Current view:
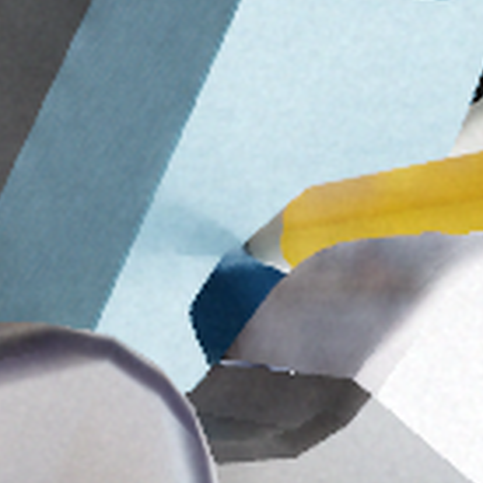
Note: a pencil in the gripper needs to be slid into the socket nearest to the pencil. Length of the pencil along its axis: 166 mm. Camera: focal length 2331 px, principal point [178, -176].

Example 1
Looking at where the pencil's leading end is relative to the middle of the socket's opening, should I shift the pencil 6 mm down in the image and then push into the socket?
Yes. It's already straight, so go ahead.

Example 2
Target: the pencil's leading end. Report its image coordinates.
[247, 248]

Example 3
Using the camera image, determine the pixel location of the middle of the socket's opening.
[260, 321]

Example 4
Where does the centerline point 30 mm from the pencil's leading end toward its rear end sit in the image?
[428, 219]

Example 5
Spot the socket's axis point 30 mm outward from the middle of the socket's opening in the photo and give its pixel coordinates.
[437, 304]

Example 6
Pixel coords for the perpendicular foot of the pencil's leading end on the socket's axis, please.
[262, 320]

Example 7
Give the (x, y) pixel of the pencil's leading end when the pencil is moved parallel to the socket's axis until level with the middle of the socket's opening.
[244, 248]

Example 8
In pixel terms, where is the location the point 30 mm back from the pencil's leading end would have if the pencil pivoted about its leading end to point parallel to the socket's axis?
[422, 219]
